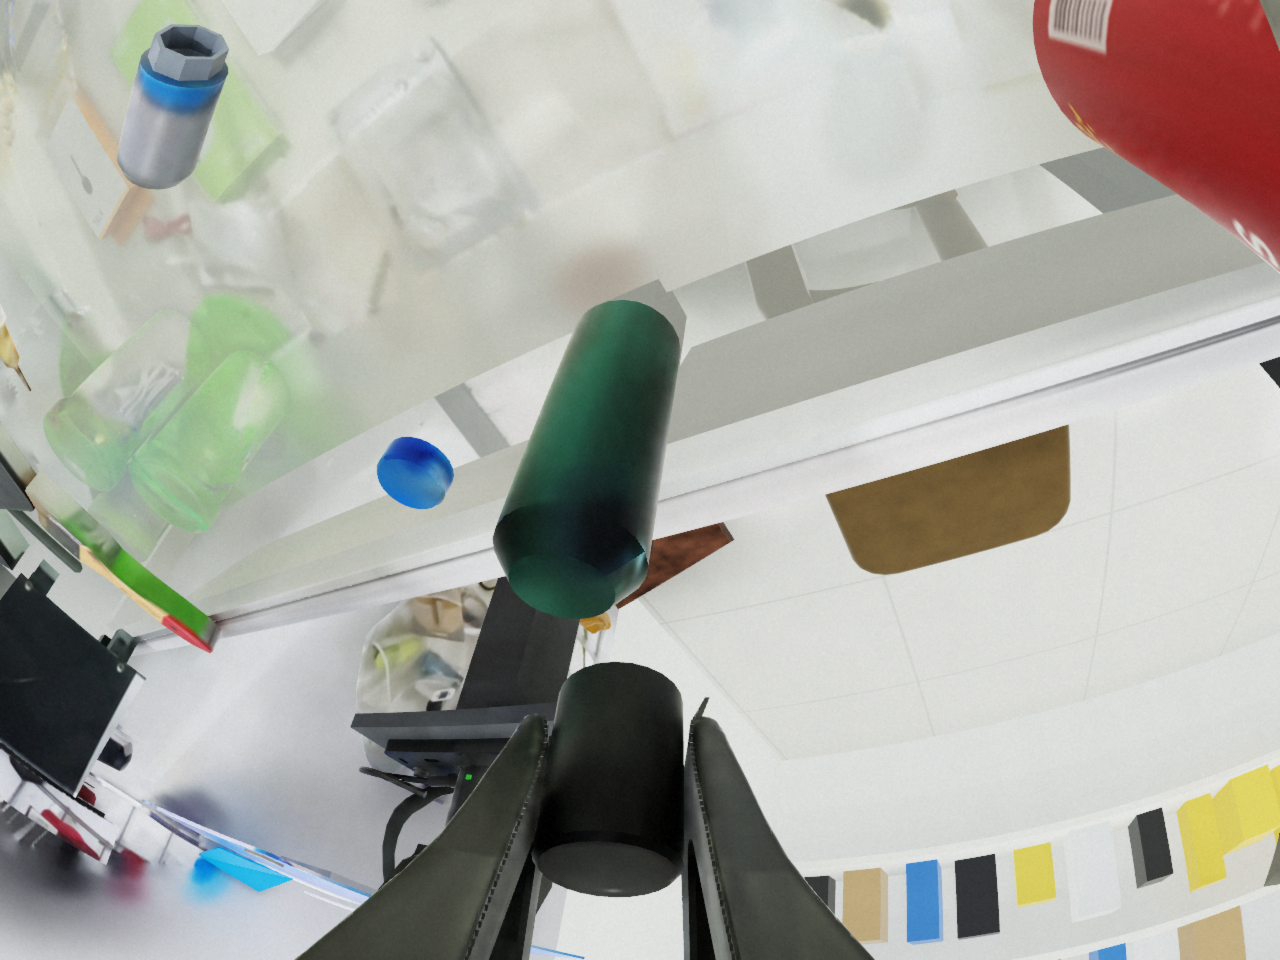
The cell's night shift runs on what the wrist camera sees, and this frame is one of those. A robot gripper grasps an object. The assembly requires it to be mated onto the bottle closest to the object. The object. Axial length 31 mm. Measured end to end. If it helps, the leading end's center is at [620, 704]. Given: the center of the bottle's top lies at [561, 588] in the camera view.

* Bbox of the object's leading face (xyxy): [558, 661, 683, 740]
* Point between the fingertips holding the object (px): [619, 739]
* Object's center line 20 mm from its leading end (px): [612, 804]
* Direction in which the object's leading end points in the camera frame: [0.04, -0.49, 0.87]
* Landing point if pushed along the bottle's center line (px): [633, 626]
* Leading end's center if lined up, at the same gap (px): [540, 667]

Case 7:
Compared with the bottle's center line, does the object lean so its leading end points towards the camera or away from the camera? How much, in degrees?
15° away

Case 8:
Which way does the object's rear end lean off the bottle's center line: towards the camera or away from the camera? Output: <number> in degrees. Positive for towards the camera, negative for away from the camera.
15

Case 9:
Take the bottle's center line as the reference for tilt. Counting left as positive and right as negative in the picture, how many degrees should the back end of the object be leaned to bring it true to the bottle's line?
2°

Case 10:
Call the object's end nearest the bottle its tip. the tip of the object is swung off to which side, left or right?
left

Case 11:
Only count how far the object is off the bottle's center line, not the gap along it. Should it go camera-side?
Yes.

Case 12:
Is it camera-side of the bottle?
No.
